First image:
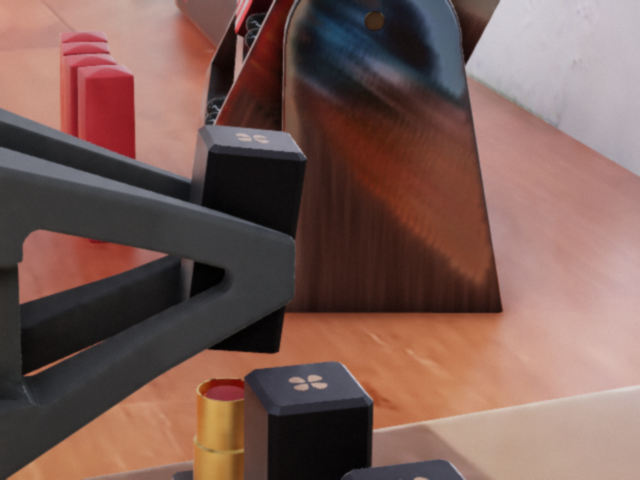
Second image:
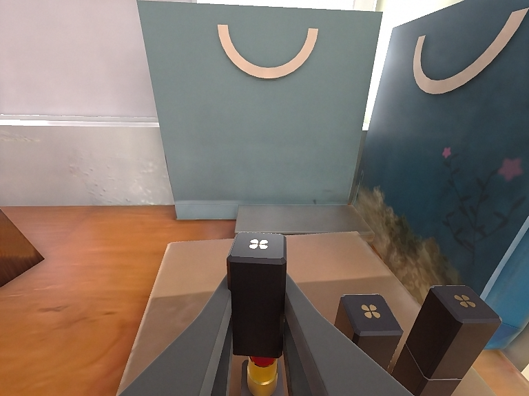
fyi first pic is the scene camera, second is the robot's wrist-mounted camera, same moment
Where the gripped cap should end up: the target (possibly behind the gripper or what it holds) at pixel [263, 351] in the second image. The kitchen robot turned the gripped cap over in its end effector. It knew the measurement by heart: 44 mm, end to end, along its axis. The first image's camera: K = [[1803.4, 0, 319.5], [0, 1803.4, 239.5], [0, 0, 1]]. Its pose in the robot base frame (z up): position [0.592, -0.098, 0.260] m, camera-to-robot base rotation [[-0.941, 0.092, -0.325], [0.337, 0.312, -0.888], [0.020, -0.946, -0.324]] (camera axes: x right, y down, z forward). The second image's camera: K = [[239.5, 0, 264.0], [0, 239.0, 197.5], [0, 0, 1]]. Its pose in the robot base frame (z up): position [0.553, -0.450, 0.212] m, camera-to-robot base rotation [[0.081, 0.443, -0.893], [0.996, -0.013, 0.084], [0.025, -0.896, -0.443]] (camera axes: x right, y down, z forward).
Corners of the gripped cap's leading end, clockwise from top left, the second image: x=238, y=313, x=282, y=316, x=282, y=358, x=229, y=354
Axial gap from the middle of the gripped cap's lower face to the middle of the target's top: 12 mm
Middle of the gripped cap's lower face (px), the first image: x=225, y=334
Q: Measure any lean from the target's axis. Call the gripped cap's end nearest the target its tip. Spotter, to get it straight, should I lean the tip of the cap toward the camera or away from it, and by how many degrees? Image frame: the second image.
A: Away from the camera, 7°
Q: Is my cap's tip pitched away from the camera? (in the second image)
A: No.
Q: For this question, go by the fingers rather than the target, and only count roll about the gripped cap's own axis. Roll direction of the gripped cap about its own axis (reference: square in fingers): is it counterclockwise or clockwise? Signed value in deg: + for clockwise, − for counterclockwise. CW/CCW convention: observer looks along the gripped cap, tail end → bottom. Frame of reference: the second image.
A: 7
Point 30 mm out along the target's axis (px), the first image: x=227, y=259
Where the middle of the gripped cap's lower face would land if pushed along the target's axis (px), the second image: x=258, y=351
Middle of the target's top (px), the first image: x=226, y=389
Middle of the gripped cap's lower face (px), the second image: x=258, y=334
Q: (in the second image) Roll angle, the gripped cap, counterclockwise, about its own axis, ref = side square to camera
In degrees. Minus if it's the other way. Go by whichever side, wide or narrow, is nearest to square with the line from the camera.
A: -5
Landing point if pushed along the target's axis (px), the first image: x=225, y=385
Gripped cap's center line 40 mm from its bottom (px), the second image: x=258, y=253
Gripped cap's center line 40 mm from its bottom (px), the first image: x=249, y=156
